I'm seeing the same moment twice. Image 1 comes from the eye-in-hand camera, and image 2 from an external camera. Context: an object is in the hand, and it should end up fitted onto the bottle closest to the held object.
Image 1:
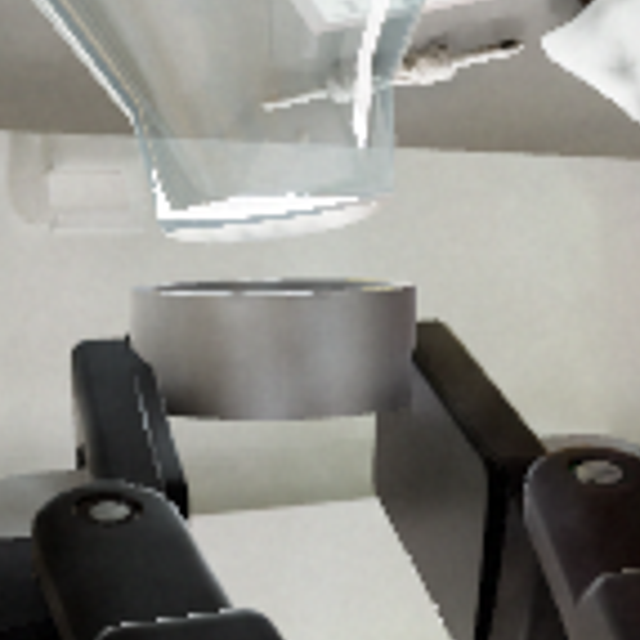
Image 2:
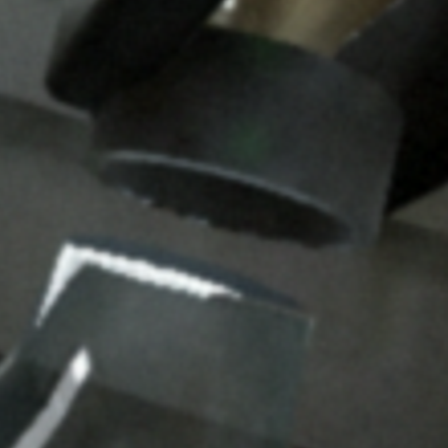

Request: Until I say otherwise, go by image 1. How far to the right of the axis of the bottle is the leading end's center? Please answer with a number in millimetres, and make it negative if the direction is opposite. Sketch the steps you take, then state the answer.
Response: Leading end at [272, 285], bottle at [278, 212]
Gap along the axis ≈ 7.6 mm
Pushed straight on, it lands at [262, 214]
Its miss has a component of 15.5 px left
Scale that way ≈ 9.57 px/mm
Offset = 15.5 / 9.57 = 1.6 mm
Answer: -1.6

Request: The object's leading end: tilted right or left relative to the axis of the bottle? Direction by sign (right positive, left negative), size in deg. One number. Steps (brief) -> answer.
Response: Leading end at [272, 285]
10 mm back along its center line: [273, 382]
If it were straight, that would be at [285, 381]
The difference has a component of 11.8 px left
At about 9.72 px/mm, that's 11.8 / 9.72 = 1.2 mm
Its tail end leans asin(1.2 / 10) = 7° that way, so its leading end points right
Answer: 7

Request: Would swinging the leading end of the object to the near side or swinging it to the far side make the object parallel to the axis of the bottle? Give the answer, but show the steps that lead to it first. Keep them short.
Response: If it were straight, the object would be seen about 79° from end-on
It's seen about 93° from end-on
Its tail end leans 93 - 79 = 14° to the far side, so its leading end points to the near side
Answer: Far side

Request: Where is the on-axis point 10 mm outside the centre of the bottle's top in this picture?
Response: [291, 306]

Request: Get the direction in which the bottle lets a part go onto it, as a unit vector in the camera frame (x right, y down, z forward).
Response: [-0.09, -0.96, 0.27]

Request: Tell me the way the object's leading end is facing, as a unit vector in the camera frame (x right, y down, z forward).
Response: [-0.02, -1.00, 0.02]

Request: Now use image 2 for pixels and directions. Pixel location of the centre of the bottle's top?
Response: [190, 276]

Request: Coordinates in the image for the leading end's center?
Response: [226, 205]

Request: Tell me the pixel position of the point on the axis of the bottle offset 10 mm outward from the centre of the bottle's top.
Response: [222, 178]

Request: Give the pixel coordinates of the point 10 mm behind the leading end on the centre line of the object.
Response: [253, 111]

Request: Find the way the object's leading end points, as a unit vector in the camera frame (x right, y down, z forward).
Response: [-0.26, 0.94, -0.22]

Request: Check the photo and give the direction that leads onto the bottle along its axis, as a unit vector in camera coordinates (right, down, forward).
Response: [-0.31, 0.95, 0.04]

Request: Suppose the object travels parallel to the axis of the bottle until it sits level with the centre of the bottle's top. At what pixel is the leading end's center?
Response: [203, 278]
